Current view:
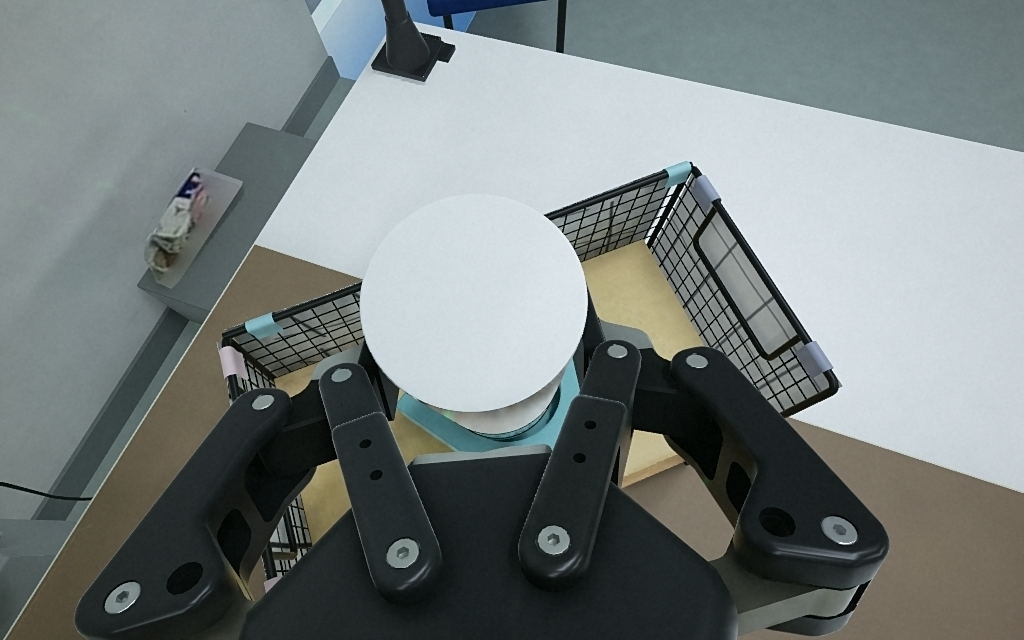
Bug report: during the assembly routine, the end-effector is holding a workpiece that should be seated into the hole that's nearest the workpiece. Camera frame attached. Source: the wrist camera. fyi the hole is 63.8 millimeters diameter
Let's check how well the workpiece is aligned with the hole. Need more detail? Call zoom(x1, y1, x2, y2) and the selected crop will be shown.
zoom(330, 0, 880, 550)
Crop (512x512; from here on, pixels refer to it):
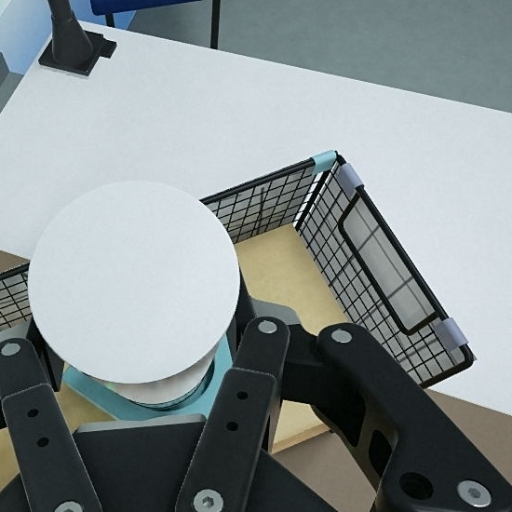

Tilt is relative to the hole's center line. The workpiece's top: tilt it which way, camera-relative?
Away from the camera.

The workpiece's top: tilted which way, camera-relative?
Toward the camera.

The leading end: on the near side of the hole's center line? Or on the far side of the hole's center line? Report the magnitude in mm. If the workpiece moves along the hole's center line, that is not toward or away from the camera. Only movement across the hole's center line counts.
0.4 mm to the near side

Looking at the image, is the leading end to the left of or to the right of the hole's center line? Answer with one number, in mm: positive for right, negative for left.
-4.0

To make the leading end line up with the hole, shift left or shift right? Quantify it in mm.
4.0 mm right
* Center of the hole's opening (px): x=164, y=360
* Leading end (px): x=157, y=358
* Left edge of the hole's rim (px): x=115, y=371
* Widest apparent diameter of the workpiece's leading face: 100 px
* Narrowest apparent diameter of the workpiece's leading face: 99 px
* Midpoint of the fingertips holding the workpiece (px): x=142, y=281
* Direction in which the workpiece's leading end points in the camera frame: [0.01, 0.24, 0.97]
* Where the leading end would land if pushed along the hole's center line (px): x=158, y=362
